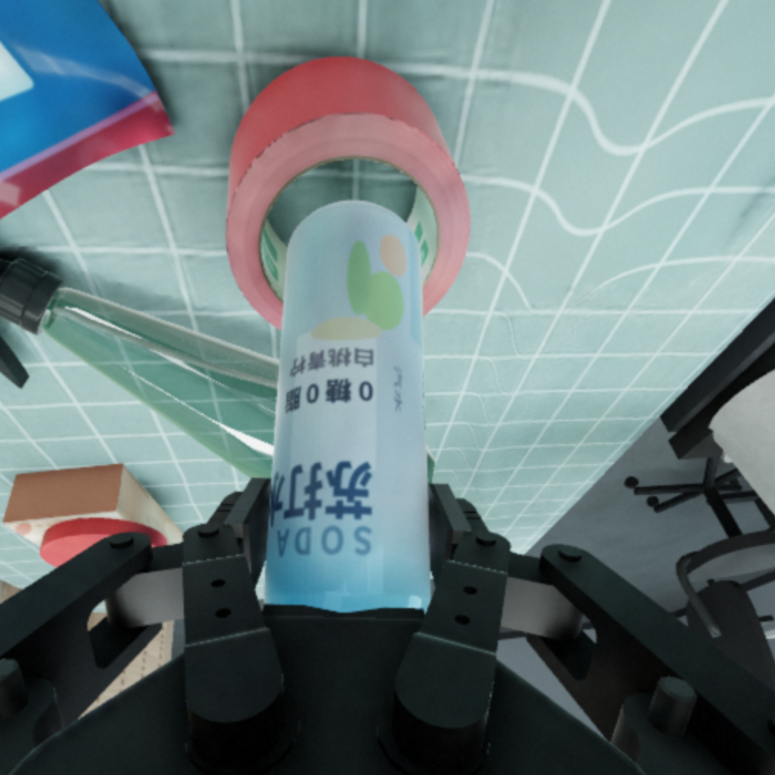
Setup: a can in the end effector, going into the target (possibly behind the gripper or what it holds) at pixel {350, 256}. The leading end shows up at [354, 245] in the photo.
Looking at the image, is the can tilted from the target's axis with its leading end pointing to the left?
No

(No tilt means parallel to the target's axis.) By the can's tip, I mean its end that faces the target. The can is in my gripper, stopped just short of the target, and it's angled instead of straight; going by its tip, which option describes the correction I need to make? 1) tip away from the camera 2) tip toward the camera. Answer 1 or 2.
1

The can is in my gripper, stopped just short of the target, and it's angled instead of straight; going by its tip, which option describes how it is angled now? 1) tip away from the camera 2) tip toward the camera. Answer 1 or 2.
2

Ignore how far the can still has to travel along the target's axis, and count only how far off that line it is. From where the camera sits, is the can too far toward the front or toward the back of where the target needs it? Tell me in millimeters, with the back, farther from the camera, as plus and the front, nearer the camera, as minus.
-10 mm

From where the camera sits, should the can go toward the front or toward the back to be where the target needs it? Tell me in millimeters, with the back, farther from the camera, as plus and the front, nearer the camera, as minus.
+10 mm

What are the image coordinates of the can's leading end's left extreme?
[299, 250]

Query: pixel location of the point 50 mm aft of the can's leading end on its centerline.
[352, 358]

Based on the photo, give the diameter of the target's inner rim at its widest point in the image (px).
178 px

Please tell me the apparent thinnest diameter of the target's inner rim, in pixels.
163 px

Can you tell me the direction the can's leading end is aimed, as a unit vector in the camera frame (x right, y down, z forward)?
[0.02, -0.96, 0.28]

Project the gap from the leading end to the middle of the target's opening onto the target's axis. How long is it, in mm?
9 mm

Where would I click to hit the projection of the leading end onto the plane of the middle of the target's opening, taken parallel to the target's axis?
[351, 232]
